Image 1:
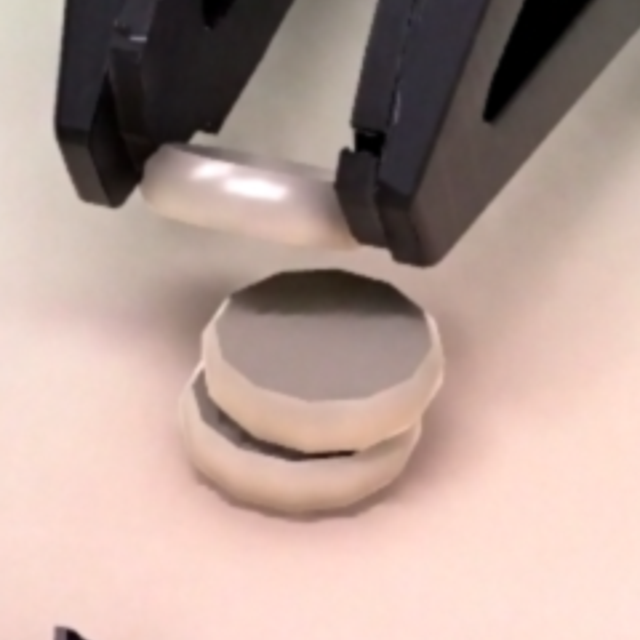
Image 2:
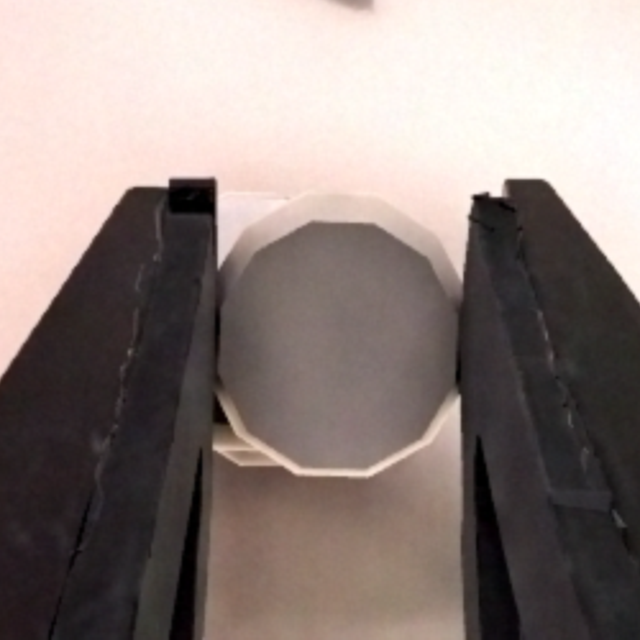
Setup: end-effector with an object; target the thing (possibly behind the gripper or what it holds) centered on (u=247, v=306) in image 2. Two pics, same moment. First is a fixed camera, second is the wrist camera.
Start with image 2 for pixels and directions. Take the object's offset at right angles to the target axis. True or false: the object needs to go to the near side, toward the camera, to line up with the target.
False
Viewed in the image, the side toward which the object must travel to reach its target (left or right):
Left
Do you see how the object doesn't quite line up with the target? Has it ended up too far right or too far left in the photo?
It's ended up too far right.
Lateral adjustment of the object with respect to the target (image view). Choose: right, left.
Left
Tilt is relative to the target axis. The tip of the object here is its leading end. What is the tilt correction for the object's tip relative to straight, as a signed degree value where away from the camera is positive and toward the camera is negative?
-33°
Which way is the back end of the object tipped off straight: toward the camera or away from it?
The back end is tipped toward the camera.
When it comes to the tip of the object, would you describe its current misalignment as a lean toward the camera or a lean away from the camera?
Away
